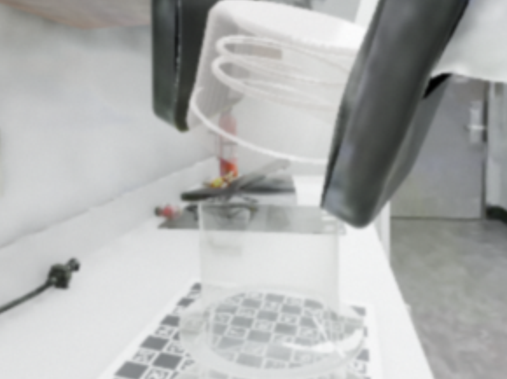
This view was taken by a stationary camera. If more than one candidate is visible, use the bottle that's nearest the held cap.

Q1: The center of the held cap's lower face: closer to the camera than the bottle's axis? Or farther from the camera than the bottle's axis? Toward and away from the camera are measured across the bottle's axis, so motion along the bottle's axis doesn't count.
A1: farther

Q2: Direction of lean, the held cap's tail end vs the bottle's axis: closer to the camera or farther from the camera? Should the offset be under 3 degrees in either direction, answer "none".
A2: closer

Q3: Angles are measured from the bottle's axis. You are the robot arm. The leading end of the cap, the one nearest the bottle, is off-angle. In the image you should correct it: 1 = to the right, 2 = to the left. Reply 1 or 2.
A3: 1

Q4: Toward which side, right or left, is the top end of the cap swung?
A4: right

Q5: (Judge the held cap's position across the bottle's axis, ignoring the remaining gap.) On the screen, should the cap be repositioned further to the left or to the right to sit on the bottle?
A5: It should be repositioned further to the left.

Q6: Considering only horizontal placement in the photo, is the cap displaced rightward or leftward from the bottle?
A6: It's displaced rightward.
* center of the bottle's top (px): (269, 310)
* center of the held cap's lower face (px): (274, 134)
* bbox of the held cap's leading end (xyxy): [186, 98, 363, 183]
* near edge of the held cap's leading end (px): (265, 176)
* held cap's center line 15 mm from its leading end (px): (299, 50)
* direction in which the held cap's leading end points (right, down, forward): [-0.20, 0.87, 0.45]
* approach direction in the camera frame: [0.03, 1.00, 0.08]
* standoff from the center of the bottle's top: 30.4 mm
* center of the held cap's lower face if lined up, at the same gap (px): (265, 135)
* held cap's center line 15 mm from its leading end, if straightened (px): (273, 46)
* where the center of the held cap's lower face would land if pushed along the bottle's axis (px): (277, 303)
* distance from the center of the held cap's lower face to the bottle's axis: 3.3 mm
